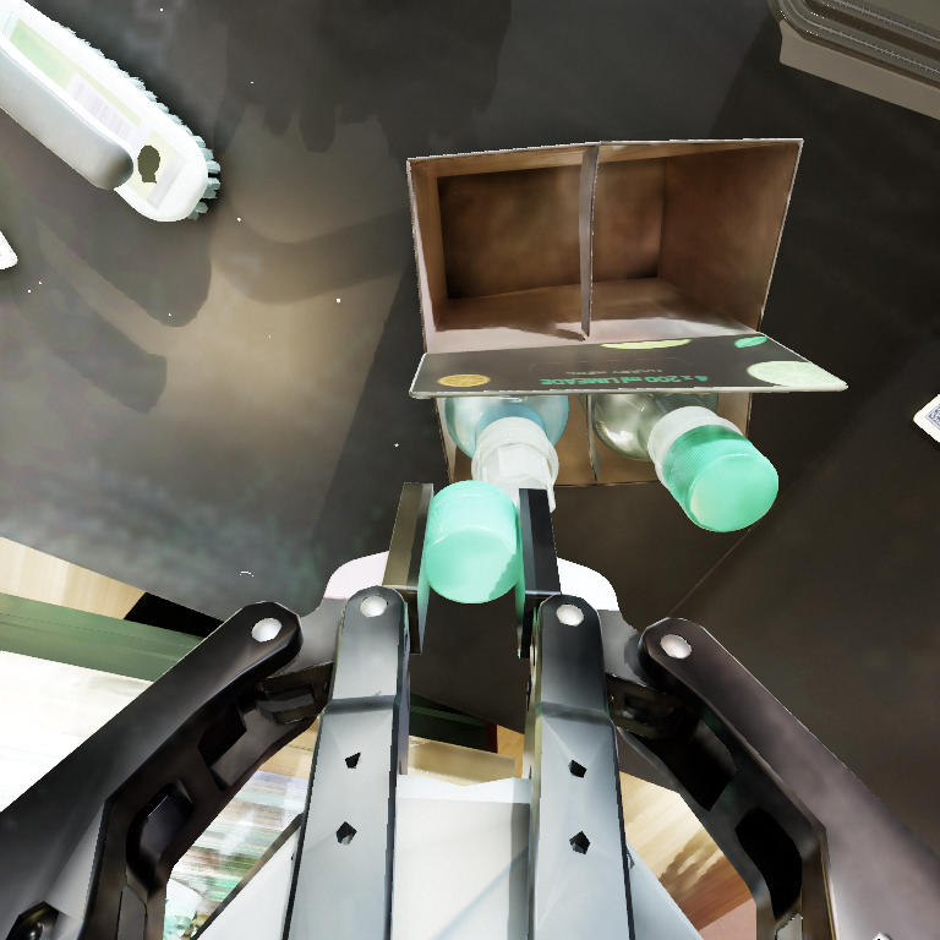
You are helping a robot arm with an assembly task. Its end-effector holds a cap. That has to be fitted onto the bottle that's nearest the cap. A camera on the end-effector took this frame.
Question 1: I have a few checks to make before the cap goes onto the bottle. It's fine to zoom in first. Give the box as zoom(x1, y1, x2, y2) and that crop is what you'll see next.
zoom(300, 360, 580, 640)
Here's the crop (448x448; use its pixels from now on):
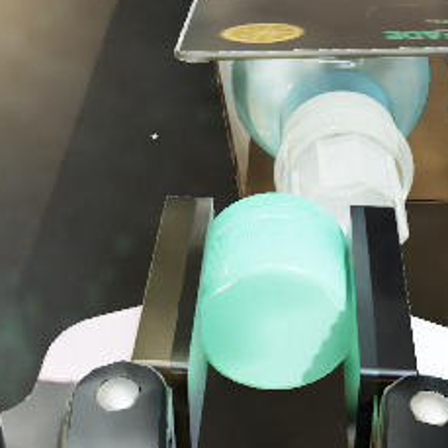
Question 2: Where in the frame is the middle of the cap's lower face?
[275, 253]
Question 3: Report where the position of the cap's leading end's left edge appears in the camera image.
[203, 258]
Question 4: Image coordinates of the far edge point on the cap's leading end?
[281, 310]
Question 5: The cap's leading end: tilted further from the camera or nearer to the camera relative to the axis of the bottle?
nearer
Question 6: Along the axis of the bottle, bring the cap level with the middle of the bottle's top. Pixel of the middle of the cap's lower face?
[275, 239]
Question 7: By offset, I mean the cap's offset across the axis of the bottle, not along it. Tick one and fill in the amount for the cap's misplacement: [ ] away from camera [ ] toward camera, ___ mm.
Away from camera, 1.9 mm
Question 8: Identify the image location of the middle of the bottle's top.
[351, 225]
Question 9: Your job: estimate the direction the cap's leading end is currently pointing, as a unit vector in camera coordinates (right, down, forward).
[0.01, -0.52, 0.86]
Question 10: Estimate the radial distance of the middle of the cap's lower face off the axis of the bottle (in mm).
13.3
